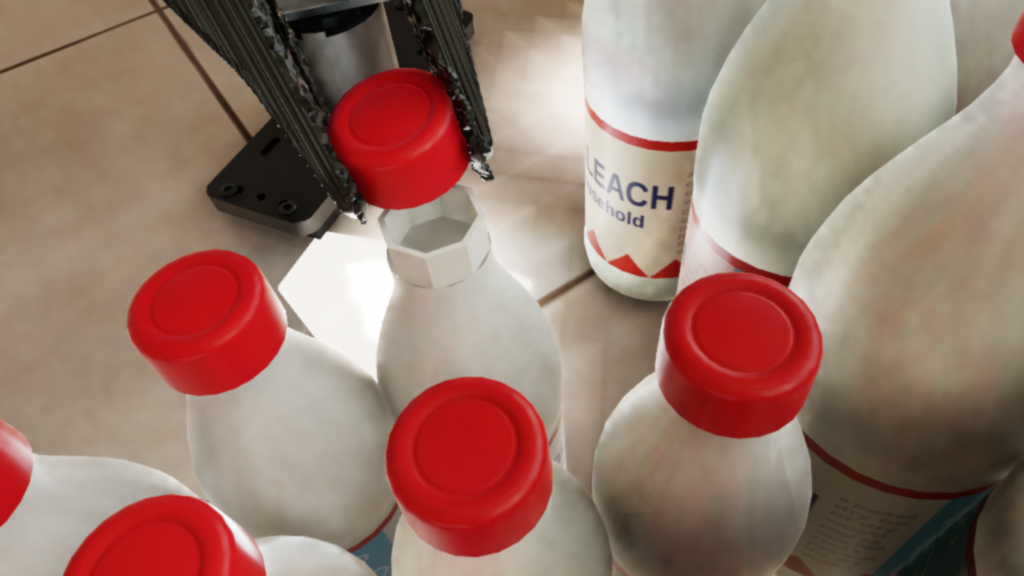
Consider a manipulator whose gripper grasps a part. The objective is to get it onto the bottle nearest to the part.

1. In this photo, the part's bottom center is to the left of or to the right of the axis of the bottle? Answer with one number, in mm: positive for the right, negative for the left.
-1
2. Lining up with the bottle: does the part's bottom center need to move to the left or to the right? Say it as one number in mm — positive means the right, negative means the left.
1
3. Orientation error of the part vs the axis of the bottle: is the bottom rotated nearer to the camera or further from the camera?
Further
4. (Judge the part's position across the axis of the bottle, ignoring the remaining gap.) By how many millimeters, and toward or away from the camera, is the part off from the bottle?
14 mm away from the camera.
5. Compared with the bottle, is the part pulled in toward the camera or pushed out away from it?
Pushed out
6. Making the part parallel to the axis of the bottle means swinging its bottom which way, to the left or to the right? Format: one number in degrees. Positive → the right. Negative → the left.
-8
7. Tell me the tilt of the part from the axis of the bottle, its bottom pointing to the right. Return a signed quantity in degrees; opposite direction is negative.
8
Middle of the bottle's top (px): (430, 216)
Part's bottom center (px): (409, 157)
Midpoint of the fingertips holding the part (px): (423, 189)
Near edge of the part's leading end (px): (422, 205)
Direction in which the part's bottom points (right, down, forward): [0.19, 0.50, 0.85]
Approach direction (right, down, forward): [0.09, 0.61, 0.79]
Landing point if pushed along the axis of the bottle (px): (414, 175)
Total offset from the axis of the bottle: 15 mm
